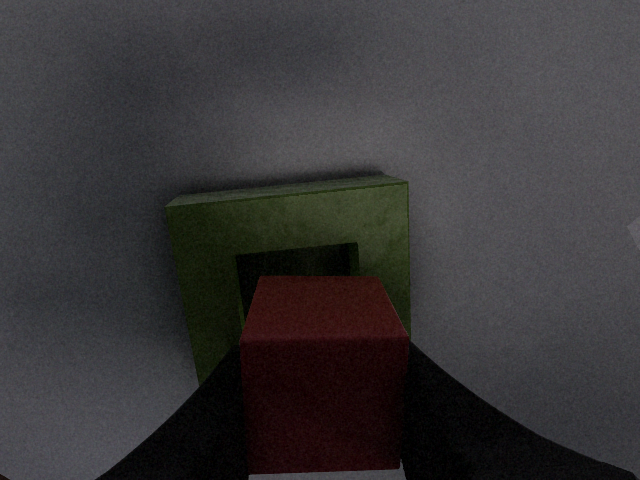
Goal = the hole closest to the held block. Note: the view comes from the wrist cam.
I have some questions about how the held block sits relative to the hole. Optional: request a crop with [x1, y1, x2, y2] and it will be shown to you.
[150, 160, 440, 450]
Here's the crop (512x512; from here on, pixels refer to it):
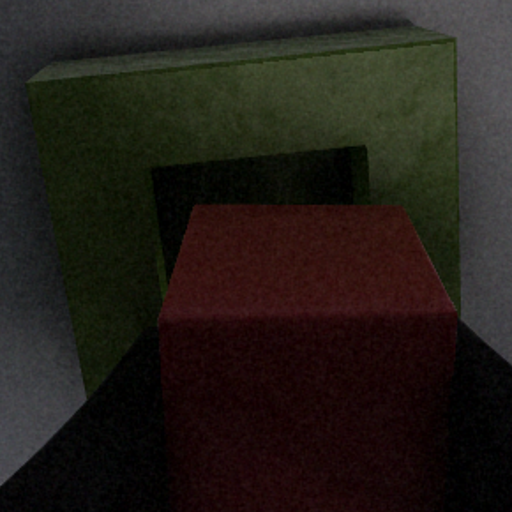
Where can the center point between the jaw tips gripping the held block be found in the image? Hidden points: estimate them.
(301, 350)
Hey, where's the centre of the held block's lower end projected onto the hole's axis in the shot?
(273, 279)
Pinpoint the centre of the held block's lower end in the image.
(299, 298)
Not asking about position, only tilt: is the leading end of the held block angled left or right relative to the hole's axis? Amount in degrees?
right, 7°
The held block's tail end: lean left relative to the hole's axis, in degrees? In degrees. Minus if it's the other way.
7
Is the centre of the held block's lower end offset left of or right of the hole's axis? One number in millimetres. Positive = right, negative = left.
4
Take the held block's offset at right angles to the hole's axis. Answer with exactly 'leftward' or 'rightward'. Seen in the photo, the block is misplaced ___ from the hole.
rightward
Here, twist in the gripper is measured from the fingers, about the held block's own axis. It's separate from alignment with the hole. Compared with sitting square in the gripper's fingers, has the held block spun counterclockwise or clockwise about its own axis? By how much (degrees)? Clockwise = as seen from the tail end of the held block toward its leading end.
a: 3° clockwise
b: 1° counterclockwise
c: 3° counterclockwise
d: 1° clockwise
a
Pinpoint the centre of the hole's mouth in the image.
(267, 258)
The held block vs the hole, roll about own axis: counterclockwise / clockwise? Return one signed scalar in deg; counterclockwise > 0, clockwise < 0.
-5
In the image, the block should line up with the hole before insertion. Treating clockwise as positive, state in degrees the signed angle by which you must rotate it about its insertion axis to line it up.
-5°
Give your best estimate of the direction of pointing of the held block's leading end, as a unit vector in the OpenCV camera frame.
[-0.04, -0.27, 0.96]
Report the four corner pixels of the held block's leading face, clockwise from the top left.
(192, 203), (403, 200), (395, 384), (200, 388)
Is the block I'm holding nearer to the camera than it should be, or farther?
It's farther than it should be.
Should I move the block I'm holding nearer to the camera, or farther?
I should move it nearer.
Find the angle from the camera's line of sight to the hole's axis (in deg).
26°
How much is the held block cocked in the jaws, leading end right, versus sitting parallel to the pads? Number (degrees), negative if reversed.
0
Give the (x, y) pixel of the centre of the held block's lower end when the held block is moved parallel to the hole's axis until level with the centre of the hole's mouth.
(291, 276)
